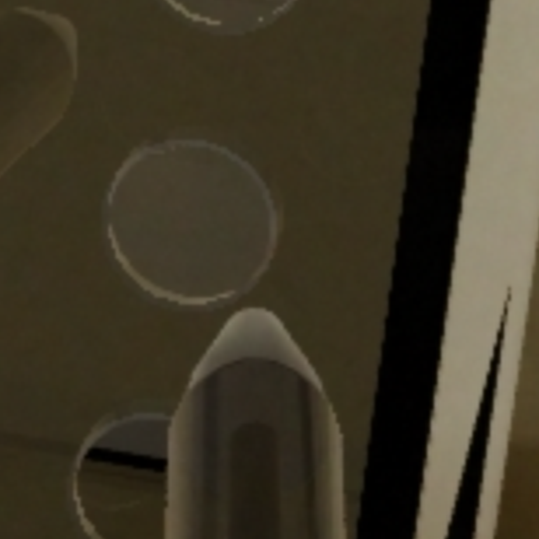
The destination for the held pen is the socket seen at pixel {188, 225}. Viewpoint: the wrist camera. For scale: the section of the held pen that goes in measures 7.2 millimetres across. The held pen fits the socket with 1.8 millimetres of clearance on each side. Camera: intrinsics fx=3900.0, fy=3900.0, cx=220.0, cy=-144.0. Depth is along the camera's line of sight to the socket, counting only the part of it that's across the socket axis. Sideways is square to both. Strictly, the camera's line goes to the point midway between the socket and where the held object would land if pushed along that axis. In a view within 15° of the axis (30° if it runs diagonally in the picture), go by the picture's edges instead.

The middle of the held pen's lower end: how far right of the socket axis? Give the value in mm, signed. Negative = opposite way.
7
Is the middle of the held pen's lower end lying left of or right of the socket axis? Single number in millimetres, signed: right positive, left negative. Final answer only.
7
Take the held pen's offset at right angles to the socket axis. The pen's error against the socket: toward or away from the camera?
Away
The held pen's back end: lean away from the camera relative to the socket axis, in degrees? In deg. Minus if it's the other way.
4.1
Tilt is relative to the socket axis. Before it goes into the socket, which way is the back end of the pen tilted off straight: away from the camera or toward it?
The back end is tilted 4.1° away from the camera.
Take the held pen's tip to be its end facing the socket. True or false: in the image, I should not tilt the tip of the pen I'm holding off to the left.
True
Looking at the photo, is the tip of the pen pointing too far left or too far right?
It's pointing too far left.
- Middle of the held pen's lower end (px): (254, 328)
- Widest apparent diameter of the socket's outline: 165 px
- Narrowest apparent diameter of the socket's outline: 156 px
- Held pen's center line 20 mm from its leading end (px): (254, 466)
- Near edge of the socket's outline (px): (225, 154)
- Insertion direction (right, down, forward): [0.14, -0.16, 0.98]
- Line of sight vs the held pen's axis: 24.3°
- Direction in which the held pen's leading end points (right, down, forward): [0.01, -0.30, 0.95]
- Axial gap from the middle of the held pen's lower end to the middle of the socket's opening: 6 mm
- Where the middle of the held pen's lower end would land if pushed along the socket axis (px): (266, 302)
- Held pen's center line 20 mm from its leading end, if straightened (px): (211, 420)
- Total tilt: 11.1°
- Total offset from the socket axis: 7 mm
